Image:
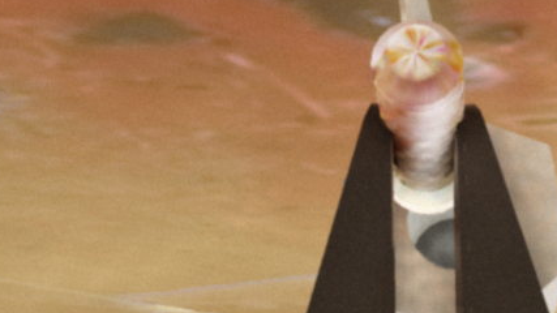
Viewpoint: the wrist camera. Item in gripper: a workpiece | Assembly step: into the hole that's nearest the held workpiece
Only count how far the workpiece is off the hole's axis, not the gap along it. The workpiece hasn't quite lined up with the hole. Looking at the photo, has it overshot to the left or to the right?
It has overshot to the left.
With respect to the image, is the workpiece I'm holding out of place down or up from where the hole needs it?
up
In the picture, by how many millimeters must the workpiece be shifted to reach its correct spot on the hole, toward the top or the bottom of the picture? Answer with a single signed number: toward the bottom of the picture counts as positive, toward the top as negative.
+2.8 mm
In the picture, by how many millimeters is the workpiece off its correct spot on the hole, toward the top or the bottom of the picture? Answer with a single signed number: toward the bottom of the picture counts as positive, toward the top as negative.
-2.8 mm
